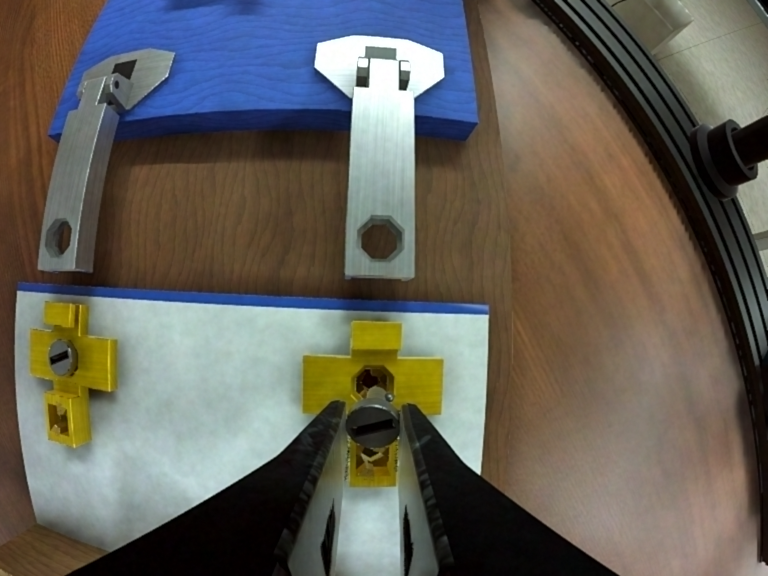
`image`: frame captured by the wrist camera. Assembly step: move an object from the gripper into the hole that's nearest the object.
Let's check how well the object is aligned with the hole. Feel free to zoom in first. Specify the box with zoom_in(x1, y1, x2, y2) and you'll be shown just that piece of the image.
zoom_in(340, 330, 440, 430)
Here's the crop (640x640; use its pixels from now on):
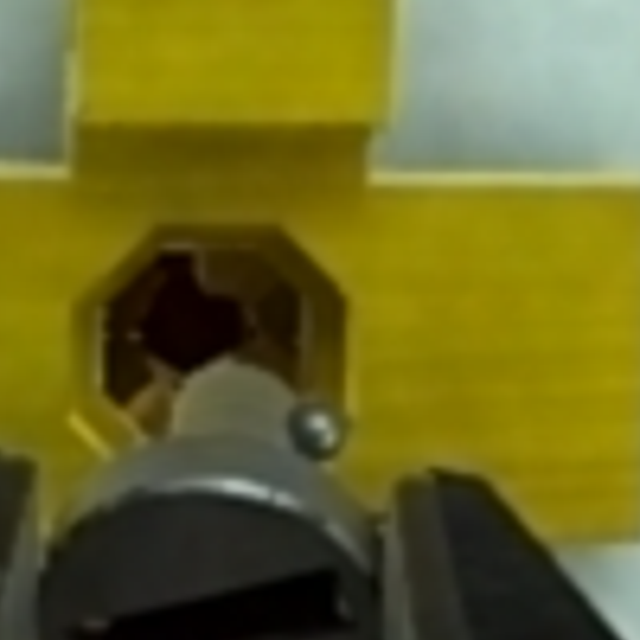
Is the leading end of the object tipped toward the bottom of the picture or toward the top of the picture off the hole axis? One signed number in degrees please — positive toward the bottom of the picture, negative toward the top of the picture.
-21
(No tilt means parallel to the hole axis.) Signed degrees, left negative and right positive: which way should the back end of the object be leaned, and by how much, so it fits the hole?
+9°
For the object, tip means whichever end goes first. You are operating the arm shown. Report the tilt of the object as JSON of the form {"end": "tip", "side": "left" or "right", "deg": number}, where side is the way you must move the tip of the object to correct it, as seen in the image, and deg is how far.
{"end": "tip", "side": "left", "deg": 9}
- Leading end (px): (240, 403)
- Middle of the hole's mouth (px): (215, 365)
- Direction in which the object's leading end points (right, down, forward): [0.05, -0.25, 0.97]
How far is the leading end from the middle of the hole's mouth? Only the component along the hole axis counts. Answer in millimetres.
Unclear when looking along the axis: roughly 5 to 18 mm. A side view would settle it.
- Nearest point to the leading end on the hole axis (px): (238, 406)
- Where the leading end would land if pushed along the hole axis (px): (216, 363)
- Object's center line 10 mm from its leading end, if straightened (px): (263, 443)
